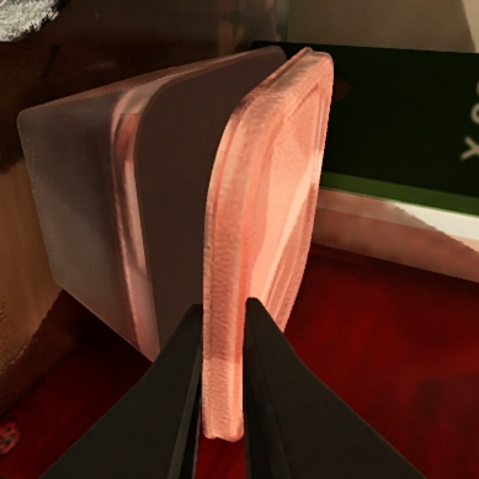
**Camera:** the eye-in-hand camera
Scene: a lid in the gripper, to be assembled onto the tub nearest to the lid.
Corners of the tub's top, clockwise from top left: (122, 93), (292, 37), (285, 248), (162, 401)
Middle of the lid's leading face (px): (266, 226)
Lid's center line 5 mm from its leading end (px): (280, 229)
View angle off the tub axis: 64°

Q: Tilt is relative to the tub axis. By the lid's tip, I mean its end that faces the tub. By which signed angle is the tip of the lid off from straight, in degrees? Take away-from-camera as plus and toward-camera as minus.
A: -10°

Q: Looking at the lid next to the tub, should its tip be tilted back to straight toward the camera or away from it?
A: Its tip should be tilted back away from the camera.

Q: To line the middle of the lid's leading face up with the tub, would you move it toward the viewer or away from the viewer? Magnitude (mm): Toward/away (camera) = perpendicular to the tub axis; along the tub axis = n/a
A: Away, 4.4 mm

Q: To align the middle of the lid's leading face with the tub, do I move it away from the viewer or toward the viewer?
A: Away
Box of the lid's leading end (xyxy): [201, 37, 316, 471]
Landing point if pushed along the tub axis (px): (224, 216)
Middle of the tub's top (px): (234, 199)
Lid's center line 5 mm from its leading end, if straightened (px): (280, 229)
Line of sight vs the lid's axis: 79°

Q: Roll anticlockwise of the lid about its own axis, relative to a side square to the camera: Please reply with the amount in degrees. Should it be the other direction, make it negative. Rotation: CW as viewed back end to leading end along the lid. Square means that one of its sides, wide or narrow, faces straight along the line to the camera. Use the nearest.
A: 33
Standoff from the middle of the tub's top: 15.9 mm
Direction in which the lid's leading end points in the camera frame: [-0.95, -0.19, 0.25]
